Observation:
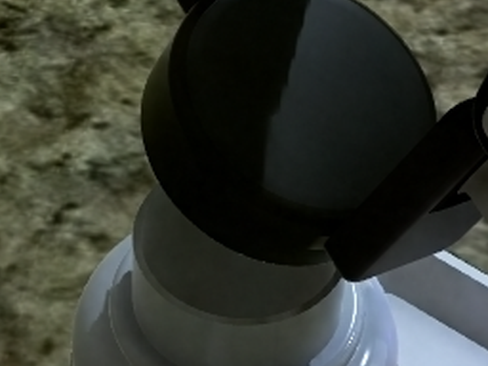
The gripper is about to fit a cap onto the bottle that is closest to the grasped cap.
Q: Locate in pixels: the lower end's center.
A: [270, 142]

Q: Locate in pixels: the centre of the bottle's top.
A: [240, 237]

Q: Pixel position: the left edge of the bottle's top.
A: [131, 229]

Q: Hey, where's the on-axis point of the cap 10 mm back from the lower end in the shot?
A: [297, 107]

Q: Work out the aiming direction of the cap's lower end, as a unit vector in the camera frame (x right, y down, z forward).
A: [-0.33, 0.47, 0.82]

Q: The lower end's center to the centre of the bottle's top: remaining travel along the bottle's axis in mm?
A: 11.9 mm

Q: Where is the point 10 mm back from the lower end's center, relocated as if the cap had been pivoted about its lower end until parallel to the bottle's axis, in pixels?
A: [274, 94]

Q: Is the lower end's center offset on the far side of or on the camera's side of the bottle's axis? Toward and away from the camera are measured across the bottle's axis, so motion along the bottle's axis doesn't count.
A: Far side

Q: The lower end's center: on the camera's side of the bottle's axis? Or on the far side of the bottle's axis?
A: Far side

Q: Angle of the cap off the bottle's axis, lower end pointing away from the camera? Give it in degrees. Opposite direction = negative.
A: 9

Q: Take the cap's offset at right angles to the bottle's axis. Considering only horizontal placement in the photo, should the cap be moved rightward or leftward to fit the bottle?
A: It should be moved leftward.

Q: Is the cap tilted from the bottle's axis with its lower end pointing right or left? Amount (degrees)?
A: Left, 20°

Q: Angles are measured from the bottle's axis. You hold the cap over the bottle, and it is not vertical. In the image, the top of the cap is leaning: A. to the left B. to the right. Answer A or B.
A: B

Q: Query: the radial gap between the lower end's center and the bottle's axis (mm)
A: 8.9 mm

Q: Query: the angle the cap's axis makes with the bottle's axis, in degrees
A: 22°
